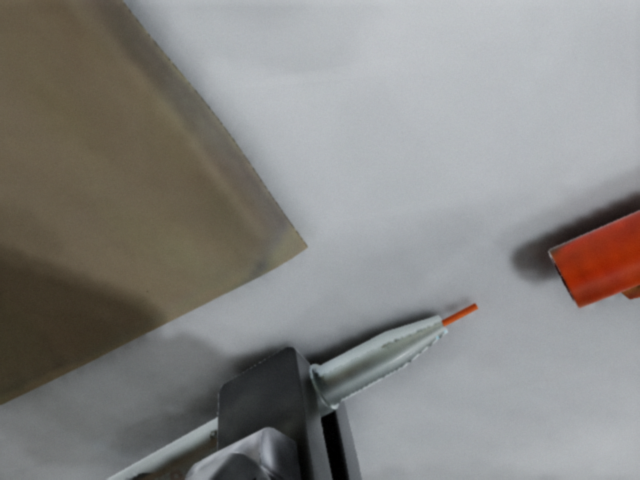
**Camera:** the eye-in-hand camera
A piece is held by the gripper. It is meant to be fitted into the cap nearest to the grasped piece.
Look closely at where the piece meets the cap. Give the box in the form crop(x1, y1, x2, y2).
crop(260, 120, 580, 440)
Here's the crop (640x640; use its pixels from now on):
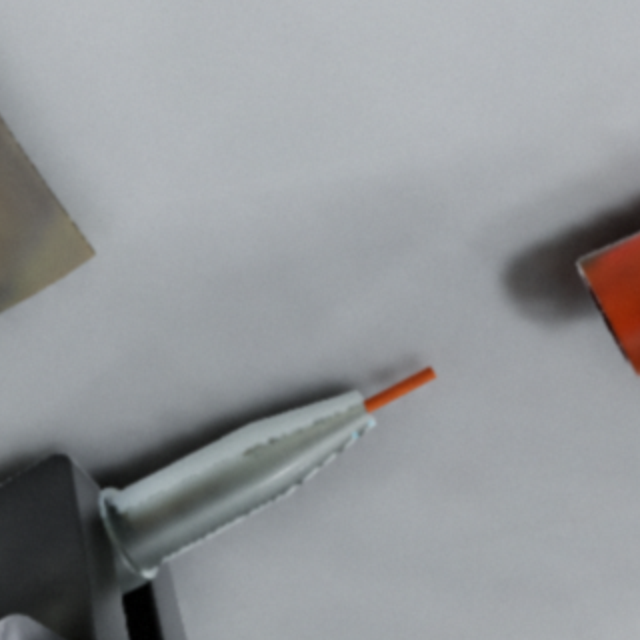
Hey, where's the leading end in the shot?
(433, 371)
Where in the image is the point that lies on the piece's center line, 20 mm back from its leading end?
(269, 458)
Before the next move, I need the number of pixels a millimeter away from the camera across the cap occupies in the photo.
0.4
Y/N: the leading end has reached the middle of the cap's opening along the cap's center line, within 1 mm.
no
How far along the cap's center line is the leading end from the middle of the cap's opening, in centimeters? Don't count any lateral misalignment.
1.73 cm
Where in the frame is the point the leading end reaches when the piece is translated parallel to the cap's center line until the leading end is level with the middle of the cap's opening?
(595, 303)
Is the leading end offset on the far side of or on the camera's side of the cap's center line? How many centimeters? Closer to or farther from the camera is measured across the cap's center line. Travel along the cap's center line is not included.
Can't tell exactly from this view: probably between 1.10 cm to the camera's side and 0.90 cm to the far side. A closer look or another angle would help.
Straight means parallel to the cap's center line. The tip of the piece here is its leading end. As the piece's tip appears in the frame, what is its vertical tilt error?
Tip tilted up
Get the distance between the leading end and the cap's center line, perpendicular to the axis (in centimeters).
0.45
